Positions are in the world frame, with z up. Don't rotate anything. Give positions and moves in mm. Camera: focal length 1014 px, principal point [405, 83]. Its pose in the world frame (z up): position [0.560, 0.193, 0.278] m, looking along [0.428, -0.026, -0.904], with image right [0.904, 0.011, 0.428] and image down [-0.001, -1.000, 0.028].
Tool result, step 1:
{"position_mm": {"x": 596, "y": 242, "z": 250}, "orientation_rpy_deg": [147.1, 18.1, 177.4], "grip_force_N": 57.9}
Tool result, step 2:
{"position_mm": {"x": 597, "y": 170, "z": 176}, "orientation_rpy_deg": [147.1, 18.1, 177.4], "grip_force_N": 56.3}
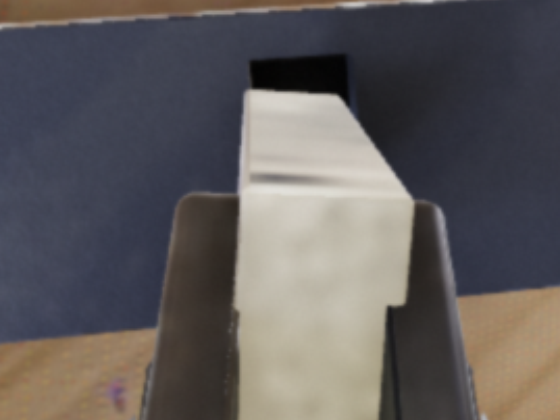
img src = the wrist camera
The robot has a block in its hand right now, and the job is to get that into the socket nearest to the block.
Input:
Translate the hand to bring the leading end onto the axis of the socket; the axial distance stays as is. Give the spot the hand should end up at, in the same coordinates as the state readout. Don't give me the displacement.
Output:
{"x": 600, "y": 173, "z": 177}

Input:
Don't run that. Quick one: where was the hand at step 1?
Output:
{"x": 596, "y": 242, "z": 250}

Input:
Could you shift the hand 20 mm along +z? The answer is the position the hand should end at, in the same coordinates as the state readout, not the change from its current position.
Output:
{"x": 597, "y": 170, "z": 196}
